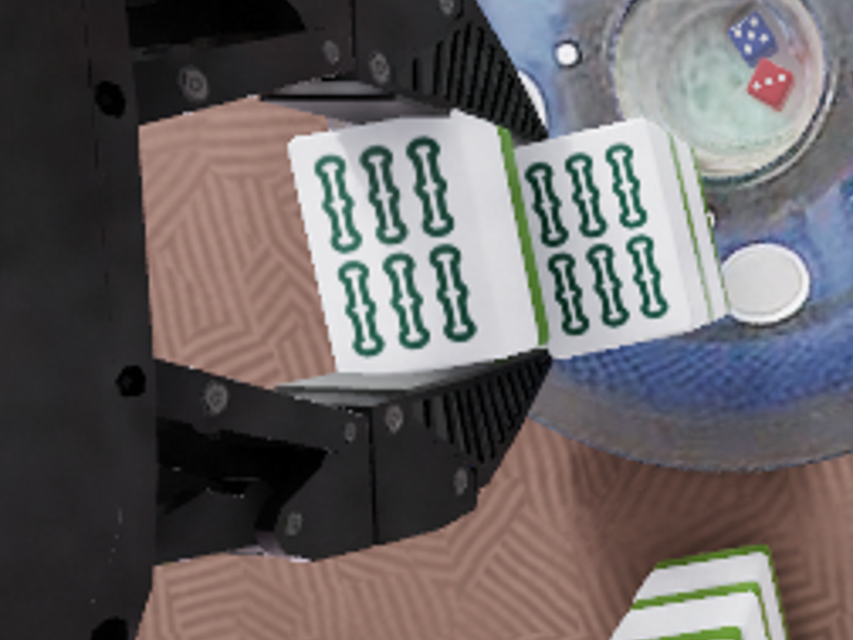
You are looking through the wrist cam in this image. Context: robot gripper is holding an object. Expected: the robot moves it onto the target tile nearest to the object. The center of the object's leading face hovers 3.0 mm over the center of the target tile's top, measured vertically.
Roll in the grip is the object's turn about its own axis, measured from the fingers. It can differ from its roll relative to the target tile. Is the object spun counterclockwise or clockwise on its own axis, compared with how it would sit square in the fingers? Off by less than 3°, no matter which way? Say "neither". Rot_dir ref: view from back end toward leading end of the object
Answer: Counterclockwise
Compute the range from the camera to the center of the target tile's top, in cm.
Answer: 18.6 cm
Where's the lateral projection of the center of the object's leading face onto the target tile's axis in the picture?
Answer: (592, 240)
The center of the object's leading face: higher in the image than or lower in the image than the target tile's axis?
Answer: Lower
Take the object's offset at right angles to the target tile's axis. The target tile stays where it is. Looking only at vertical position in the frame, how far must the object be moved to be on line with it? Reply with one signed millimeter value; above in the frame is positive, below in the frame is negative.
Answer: +2.6 mm
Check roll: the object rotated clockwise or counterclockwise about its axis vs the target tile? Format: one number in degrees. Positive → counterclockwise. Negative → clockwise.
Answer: -3
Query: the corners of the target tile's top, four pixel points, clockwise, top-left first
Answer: (496, 150), (646, 114), (696, 331), (548, 362)
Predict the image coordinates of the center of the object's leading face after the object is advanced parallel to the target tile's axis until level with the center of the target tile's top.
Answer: (464, 249)
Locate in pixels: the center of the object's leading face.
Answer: (457, 249)
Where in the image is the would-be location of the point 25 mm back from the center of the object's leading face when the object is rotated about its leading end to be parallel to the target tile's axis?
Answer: (392, 248)
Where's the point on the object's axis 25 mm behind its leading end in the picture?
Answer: (395, 248)
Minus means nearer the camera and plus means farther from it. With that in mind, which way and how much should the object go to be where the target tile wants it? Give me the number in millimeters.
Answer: -31.4 mm
